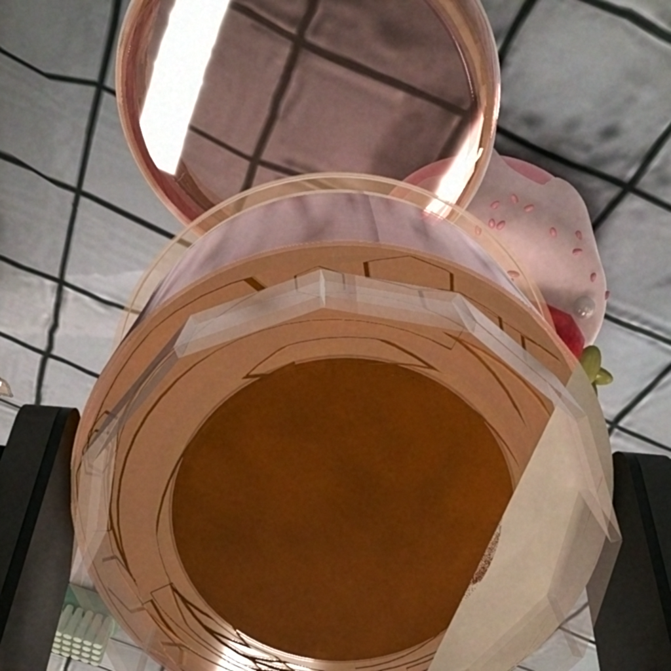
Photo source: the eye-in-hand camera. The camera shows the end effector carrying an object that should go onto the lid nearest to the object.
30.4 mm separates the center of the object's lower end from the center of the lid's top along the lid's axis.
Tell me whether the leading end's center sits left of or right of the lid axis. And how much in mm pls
Right, 24.1 mm

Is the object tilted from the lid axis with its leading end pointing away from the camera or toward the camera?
Away

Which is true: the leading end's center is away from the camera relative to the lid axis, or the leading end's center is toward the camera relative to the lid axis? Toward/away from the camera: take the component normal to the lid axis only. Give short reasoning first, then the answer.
Leading end at (335, 388), lid at (296, 126)
Gap along the axis ≈ 30.4 mm
Pushed straight on, it lands at (360, 295)
Its miss has a component of 136.5 px away from the camera
Scale that way ≈ 4.07 px/mm
Offset = 136.5 / 4.07 = 33.5 mm
So: Away
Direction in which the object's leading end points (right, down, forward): [-0.02, -0.30, 0.95]
